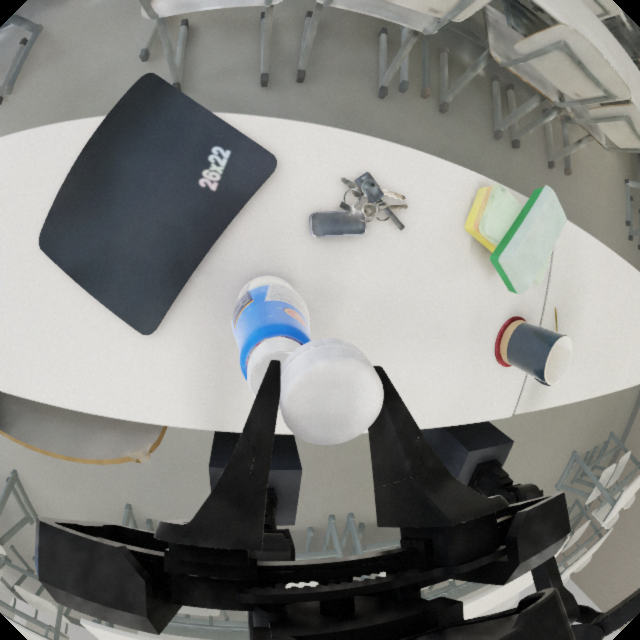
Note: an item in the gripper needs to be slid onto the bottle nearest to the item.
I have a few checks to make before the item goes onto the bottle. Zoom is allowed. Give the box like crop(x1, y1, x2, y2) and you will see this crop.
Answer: crop(210, 290, 420, 500)
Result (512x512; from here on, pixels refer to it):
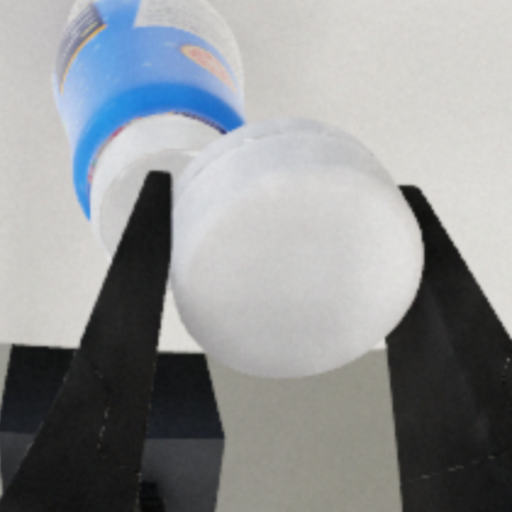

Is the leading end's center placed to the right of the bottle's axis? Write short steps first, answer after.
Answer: Leading end at (279, 222), bottle at (175, 221)
Gap along the axis ≈ 20.0 mm
Pushed straight on, it lands at (257, 181)
Its miss has a component of 90.9 px to the right
Scale that way ≈ 4.97 px/mm
Offset = 90.9 / 4.97 = 18.3 mm
So: yes

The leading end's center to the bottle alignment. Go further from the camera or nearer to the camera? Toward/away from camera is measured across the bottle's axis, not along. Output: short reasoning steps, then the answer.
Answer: Leading end at (279, 222), bottle at (175, 221)
Gap along the axis ≈ 20.0 mm
Pushed straight on, it lands at (257, 181)
Its miss has a component of 10.9 px nearer to the camera
Scale that way ≈ 4.52 px/mm
Offset = 10.9 / 4.52 = 2.4 mm
So: further

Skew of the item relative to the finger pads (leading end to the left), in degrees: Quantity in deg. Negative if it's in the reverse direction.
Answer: 1

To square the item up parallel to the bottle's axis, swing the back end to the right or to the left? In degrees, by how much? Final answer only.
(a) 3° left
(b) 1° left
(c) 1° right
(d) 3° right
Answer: d
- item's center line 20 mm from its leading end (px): (304, 285)
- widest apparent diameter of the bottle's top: 161 px
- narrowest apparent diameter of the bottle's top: 144 px
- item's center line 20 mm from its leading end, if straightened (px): (308, 277)
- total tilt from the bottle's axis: 4°
